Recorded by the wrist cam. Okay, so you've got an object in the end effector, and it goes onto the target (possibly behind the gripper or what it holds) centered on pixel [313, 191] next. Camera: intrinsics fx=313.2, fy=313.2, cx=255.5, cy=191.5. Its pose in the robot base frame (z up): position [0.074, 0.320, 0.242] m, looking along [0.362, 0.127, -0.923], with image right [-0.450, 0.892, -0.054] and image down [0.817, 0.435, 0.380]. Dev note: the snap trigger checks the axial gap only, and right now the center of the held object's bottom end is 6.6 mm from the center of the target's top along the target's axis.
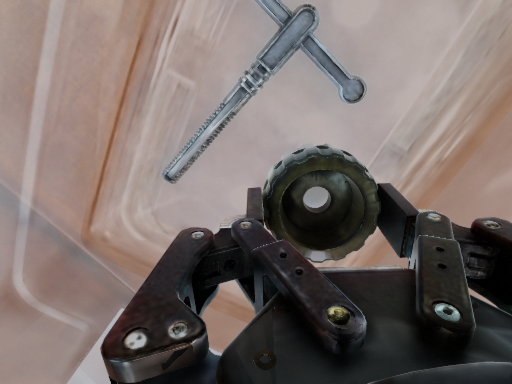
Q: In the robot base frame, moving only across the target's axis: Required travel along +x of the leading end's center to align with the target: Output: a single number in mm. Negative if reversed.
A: 0.3

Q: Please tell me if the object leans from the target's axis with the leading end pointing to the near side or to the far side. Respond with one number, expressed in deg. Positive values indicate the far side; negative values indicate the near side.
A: 7

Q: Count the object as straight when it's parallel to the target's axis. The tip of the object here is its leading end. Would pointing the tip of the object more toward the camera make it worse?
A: No

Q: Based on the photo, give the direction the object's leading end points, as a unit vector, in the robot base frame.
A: [0.11, 0.07, -0.99]

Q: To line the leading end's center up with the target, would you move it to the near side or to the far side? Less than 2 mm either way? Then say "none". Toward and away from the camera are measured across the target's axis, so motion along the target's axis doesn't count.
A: none
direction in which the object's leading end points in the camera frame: [0.07, -0.26, 0.96]
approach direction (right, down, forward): [0.05, -0.38, 0.92]
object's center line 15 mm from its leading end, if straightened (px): (318, 205)
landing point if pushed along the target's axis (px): (313, 190)
